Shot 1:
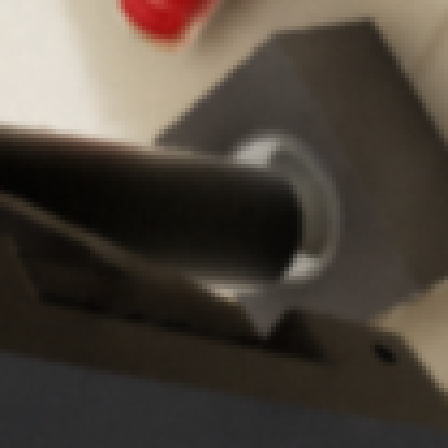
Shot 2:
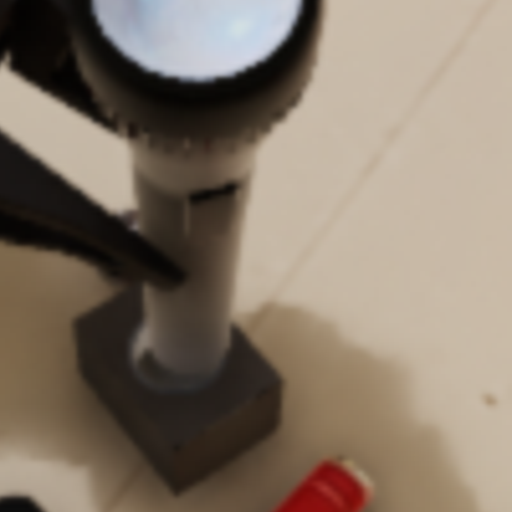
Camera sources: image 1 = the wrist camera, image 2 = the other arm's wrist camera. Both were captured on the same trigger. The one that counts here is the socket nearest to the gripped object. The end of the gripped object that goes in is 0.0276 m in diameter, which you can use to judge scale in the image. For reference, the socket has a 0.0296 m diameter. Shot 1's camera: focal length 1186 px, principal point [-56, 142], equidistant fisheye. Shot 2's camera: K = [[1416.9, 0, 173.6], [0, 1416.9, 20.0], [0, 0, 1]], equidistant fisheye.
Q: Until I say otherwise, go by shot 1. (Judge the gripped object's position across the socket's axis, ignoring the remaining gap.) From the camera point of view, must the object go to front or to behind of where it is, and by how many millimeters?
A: To front, 5.0 mm
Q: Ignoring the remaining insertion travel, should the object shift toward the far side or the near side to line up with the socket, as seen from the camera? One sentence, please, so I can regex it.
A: It should shift toward the near side.
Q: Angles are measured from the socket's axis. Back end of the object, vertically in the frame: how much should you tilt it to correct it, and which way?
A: 14°, down
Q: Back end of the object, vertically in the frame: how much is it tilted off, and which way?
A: 14°, up
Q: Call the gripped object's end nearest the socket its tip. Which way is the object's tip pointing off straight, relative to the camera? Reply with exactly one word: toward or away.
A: away
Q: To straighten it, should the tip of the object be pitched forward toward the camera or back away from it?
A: The tip should be pitched forward toward the camera.
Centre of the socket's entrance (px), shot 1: [275, 208]
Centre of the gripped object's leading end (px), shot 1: [251, 228]
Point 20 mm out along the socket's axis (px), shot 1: [217, 228]
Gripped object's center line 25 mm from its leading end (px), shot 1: [176, 221]
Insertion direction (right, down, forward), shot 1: [0.79, -0.16, 0.60]
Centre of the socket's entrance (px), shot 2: [177, 351]
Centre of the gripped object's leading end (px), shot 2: [188, 335]
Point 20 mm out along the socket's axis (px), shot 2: [177, 321]
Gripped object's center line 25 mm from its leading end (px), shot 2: [189, 316]
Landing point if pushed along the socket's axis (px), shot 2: [188, 341]
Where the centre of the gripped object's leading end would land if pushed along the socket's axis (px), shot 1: [261, 224]
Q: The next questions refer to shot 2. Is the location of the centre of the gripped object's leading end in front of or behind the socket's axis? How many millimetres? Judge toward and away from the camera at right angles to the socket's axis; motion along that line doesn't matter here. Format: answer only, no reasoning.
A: 3.9 mm behind
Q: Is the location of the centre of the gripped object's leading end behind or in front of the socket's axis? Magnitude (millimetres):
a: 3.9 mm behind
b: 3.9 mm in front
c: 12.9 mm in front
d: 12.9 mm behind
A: a
